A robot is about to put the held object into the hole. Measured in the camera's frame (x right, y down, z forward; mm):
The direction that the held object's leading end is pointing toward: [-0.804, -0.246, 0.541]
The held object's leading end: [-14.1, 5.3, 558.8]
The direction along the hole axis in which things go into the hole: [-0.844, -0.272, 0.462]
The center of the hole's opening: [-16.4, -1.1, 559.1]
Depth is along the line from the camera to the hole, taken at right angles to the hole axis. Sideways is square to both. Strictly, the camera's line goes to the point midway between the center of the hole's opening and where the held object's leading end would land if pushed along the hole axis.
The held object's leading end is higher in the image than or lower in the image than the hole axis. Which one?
Lower

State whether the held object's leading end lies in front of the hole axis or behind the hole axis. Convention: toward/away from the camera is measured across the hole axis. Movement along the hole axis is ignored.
Behind

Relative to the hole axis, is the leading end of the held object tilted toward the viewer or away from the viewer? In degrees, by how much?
5° away

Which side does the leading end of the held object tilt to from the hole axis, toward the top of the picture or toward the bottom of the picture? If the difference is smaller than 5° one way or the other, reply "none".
none
